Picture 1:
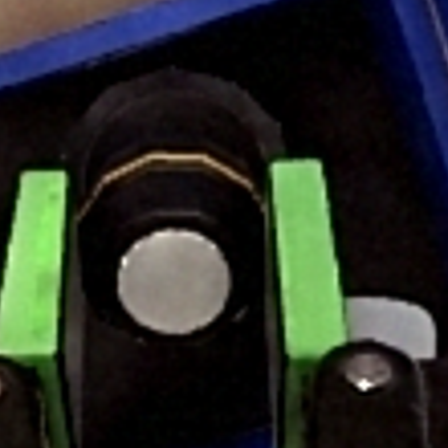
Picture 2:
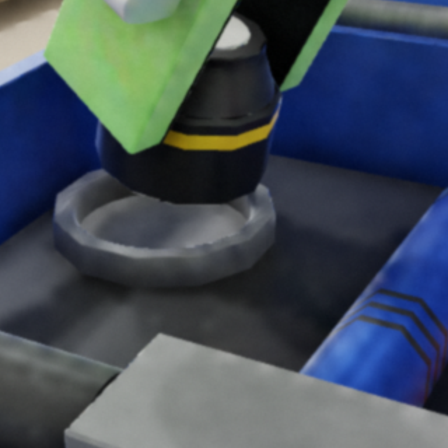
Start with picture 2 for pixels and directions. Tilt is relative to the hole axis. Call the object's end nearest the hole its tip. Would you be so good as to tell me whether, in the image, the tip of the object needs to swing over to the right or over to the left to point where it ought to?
It needs to swing 9° over to the right.

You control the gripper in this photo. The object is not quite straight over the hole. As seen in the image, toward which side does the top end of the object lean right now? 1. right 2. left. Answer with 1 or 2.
1

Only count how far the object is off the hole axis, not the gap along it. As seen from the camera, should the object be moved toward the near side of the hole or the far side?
far

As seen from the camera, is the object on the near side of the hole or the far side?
near

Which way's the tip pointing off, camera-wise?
Away from the camera.

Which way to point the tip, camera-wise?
Toward the camera.

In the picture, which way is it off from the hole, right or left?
right
